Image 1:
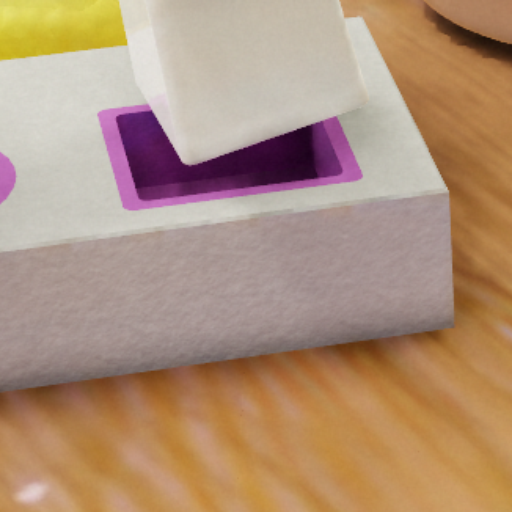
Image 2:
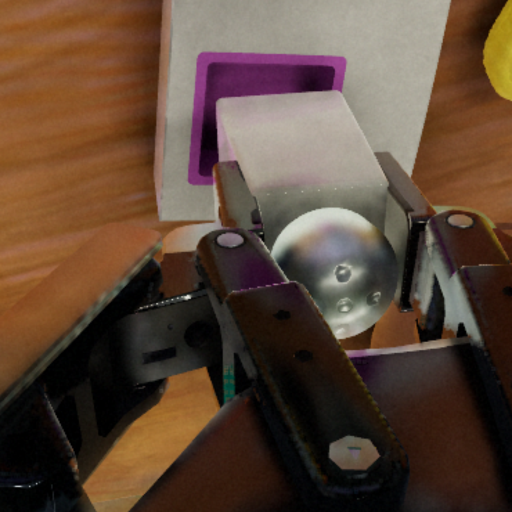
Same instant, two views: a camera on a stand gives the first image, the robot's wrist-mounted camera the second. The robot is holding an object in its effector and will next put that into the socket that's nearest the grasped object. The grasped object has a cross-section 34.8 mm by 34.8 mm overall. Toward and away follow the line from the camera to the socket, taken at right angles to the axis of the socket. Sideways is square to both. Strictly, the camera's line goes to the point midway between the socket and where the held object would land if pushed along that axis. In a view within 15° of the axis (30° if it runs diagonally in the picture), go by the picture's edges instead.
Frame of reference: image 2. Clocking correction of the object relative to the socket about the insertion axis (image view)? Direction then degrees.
CW 7 deg
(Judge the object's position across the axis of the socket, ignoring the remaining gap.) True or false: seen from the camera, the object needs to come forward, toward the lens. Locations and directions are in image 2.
True
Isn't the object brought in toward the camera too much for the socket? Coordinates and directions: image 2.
No
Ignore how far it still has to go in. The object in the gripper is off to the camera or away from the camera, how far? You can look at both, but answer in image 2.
Away from the camera, 6.4 mm.
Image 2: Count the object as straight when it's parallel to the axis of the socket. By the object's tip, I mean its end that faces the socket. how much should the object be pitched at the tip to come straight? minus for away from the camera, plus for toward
+10°
